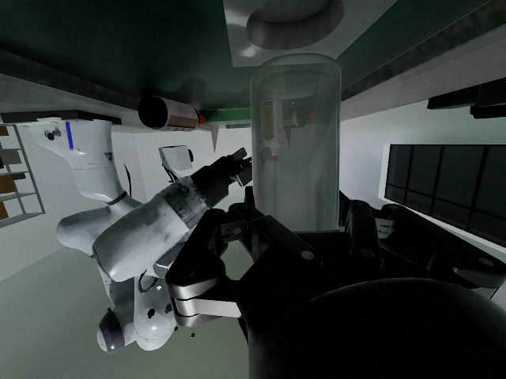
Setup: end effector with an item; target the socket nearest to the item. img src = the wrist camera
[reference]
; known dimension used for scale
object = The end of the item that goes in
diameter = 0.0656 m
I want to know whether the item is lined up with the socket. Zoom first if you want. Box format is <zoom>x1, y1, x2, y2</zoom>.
<zoom>160, 0, 470, 310</zoom>
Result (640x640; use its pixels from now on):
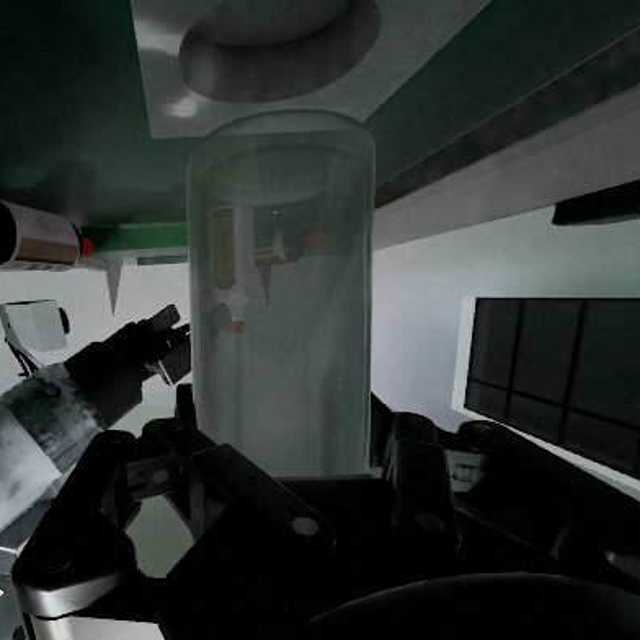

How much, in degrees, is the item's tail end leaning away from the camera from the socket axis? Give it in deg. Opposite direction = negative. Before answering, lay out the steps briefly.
If it were straight, the item would be seen about 74° from end-on
It's seen about 66° from end-on
Its tail end leans 74 - 66 = 8° towards the camera, so its leading end points away from the camera
Final answer: -8

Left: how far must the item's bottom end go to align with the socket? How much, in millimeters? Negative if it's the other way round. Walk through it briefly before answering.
Leading end at [274, 158], socket at [273, 57]
Gap along the axis ≈ 31.6 mm
Pushed straight in, it lands at [273, 57]
Its miss has a component of 0.5 px right
Scale that way ≈ 2.99 px/mm
Offset = 0.5 / 2.99 = 0.2 mm
Final answer: 0.2
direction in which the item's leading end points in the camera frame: [-0.03, -0.99, -0.11]
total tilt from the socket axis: 7°
